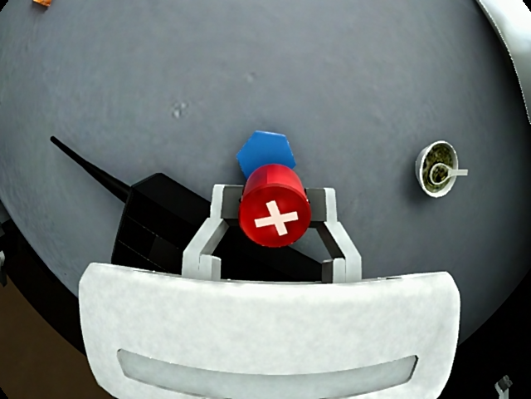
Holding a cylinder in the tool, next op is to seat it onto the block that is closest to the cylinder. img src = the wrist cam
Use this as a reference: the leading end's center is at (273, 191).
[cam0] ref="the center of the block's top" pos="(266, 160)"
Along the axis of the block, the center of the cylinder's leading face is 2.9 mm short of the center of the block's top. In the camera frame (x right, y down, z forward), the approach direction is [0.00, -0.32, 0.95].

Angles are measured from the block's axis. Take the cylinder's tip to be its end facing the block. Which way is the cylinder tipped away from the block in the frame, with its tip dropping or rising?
rising

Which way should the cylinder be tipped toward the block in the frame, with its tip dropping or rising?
dropping

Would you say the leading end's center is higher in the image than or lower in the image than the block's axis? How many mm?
lower, 17 mm

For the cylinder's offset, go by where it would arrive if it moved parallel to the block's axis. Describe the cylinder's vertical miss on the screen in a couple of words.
Too far down

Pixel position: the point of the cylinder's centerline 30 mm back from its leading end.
(274, 217)

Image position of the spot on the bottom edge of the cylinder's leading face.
(273, 216)

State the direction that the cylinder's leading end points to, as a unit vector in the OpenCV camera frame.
[0.02, -0.40, 0.91]

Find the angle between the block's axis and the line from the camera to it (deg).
9°

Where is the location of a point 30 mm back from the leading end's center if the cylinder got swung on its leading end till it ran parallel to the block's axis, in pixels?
(276, 212)

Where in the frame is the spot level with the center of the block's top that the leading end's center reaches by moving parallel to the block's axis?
(273, 189)
